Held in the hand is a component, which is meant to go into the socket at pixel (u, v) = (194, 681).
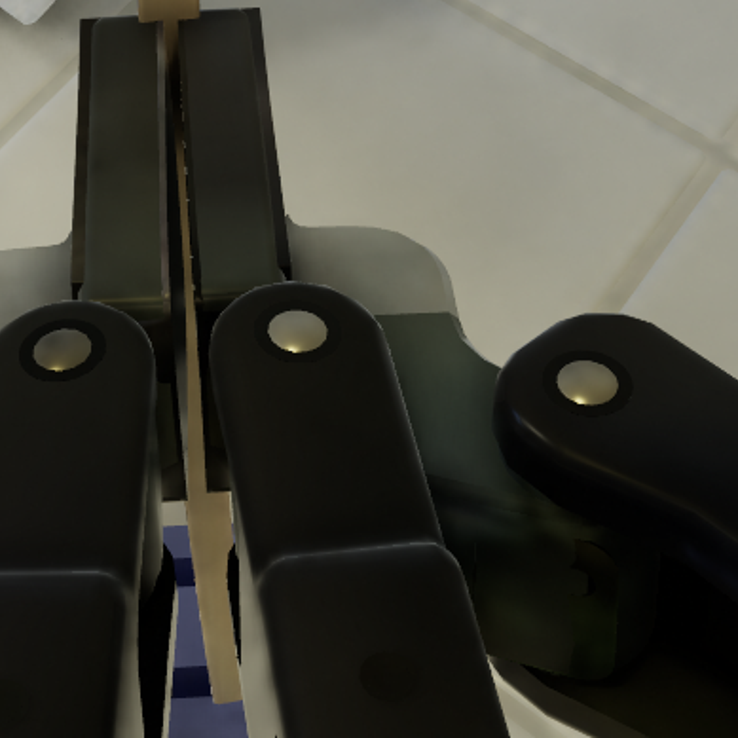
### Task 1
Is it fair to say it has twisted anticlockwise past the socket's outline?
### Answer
Yes

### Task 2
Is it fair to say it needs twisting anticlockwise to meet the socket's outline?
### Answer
No

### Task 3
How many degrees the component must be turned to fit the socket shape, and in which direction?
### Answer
6.2° clockwise

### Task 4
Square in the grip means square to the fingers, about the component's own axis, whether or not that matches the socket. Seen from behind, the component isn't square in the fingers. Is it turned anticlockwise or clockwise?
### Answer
anticlockwise

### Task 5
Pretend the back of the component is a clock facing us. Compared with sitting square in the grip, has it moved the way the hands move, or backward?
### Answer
It has moved backward, 6.3°.

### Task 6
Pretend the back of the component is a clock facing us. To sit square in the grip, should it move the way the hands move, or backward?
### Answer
It should move the way the hands move, 6.3°.

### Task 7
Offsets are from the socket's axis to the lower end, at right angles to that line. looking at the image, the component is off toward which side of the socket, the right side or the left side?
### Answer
the right side

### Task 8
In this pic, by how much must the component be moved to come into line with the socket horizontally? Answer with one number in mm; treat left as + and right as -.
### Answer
+5.1 mm

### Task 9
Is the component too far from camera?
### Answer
No
